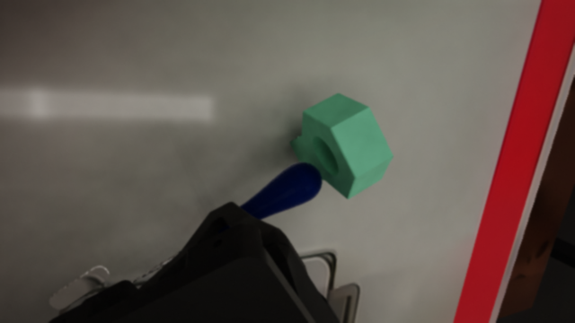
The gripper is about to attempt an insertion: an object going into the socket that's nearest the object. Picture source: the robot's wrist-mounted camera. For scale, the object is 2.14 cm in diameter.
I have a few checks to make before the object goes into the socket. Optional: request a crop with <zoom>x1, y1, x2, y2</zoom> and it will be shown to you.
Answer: <zoom>190, 80, 370, 260</zoom>
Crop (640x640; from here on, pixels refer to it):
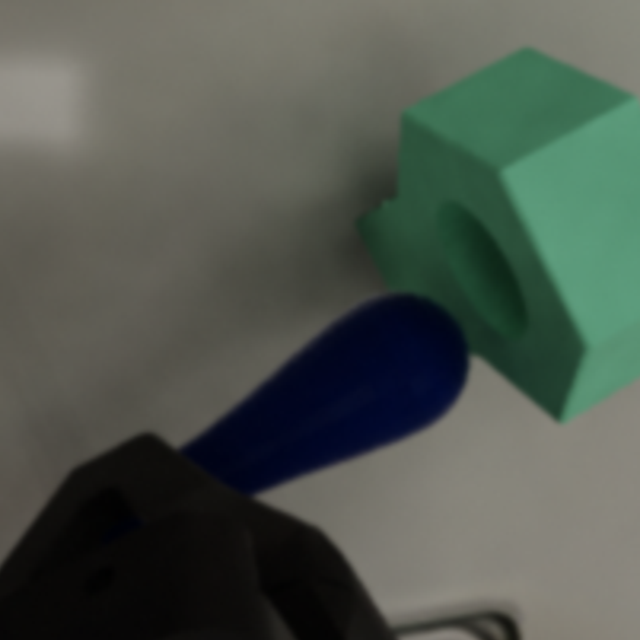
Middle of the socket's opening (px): x=480, y=270
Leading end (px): x=459, y=325
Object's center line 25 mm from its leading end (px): x=316, y=410
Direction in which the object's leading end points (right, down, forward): [0.86, -0.51, 0.03]
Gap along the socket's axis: 3.3 mm
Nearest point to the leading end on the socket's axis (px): x=461, y=281
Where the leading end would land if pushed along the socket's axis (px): x=477, y=314
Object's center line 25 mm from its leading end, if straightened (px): x=317, y=406
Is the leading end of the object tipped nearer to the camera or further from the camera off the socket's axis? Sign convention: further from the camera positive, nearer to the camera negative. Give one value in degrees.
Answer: -13
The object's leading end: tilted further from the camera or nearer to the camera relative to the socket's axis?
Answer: Nearer
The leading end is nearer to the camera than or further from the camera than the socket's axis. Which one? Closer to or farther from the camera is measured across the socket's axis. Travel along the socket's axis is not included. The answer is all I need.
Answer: Further
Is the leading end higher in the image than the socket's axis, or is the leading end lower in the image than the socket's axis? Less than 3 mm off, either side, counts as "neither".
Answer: Lower
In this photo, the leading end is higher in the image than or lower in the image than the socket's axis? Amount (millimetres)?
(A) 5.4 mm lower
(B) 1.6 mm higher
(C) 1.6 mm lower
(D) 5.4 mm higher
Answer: A
